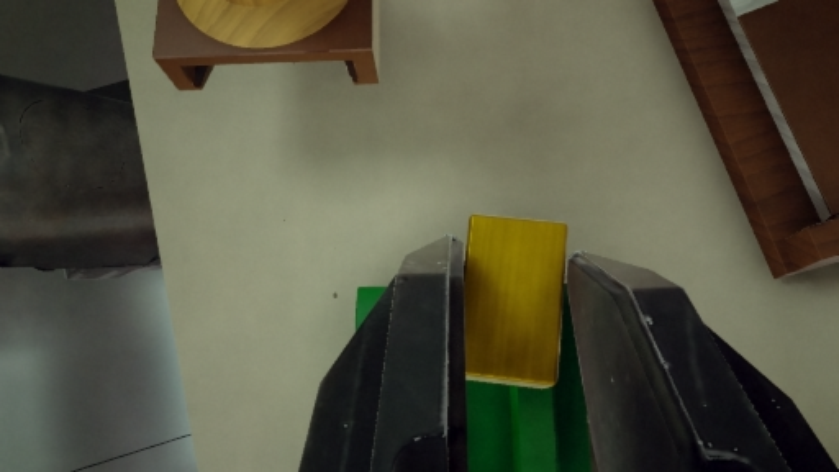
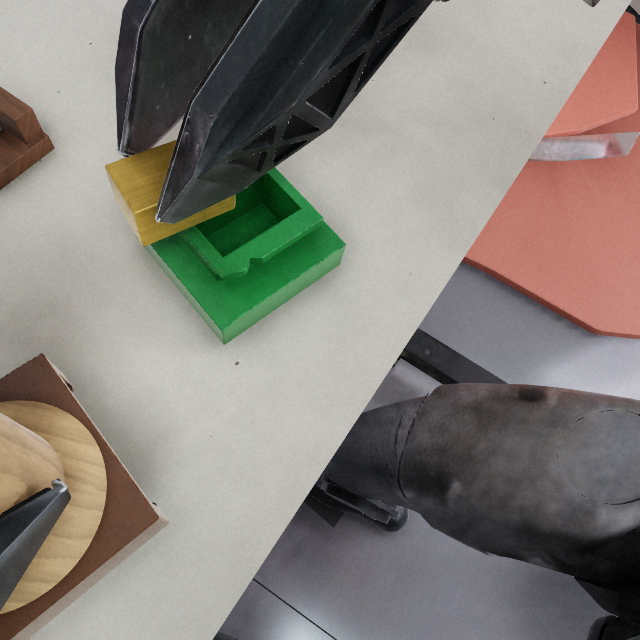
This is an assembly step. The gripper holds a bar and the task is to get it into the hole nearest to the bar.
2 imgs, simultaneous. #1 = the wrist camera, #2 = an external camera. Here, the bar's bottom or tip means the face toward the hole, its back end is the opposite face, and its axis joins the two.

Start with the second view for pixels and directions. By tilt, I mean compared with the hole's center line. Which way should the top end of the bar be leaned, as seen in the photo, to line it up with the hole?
Left
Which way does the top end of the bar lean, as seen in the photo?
Right
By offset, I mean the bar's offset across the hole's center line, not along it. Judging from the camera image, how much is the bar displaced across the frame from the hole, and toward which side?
17.5 mm toward the left
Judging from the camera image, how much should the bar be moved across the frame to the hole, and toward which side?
17.5 mm toward the right
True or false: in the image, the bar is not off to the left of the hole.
False
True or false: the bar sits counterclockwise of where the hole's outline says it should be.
False.
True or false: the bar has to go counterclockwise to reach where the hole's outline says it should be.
True.
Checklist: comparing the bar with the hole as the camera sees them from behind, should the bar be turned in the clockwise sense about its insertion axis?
No
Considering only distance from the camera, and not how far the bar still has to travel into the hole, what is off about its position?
It is too close to the camera
